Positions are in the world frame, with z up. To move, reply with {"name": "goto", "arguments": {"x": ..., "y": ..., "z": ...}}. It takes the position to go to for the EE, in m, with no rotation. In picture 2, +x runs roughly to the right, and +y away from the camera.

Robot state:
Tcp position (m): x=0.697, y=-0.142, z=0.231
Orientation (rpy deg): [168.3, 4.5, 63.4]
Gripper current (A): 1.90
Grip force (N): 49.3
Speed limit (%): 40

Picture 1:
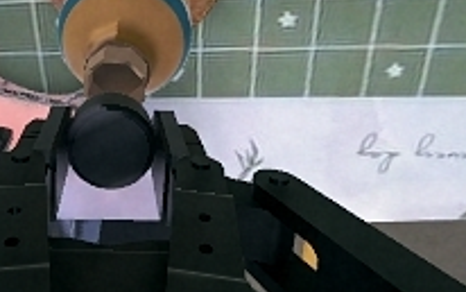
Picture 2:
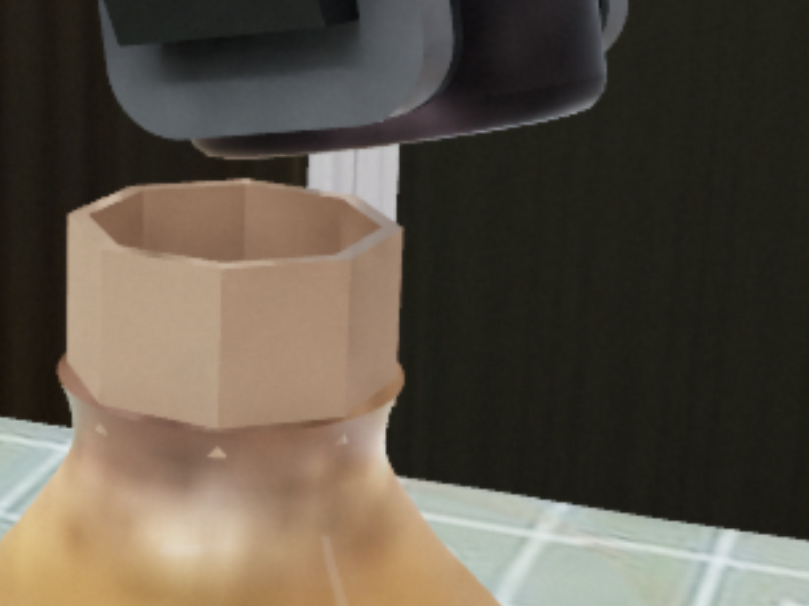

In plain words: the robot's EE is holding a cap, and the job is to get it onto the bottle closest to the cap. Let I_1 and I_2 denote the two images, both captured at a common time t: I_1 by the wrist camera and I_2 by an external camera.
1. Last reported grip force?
49.3 N
